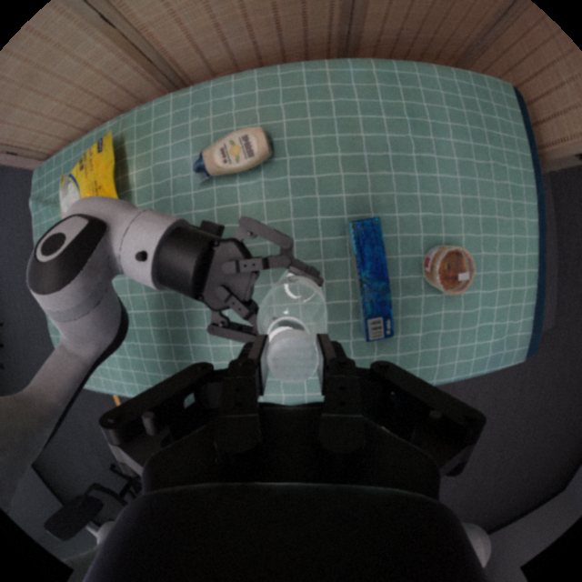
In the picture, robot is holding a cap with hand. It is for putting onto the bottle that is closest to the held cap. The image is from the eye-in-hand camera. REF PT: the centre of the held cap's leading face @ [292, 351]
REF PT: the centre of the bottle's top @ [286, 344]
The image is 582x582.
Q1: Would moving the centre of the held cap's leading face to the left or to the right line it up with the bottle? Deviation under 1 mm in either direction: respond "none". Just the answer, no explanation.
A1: Left
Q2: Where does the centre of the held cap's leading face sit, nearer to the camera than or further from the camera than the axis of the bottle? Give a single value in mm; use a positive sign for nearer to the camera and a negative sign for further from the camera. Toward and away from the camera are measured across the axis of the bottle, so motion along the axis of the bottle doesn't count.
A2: 1.3
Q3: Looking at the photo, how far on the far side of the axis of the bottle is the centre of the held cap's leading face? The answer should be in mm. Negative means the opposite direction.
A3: -1.3
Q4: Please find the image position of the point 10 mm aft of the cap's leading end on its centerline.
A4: [292, 358]
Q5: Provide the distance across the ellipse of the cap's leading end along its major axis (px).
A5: 50
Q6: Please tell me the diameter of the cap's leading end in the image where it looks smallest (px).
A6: 44
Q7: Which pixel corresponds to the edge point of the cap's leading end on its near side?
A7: [297, 329]
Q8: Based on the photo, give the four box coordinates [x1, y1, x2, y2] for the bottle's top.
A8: [266, 326, 306, 362]
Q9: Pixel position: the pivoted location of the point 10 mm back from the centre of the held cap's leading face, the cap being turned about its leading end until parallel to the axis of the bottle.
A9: [291, 359]
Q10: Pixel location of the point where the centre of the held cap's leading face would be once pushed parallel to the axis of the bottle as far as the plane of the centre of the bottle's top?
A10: [293, 344]
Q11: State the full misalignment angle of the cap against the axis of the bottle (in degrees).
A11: 5
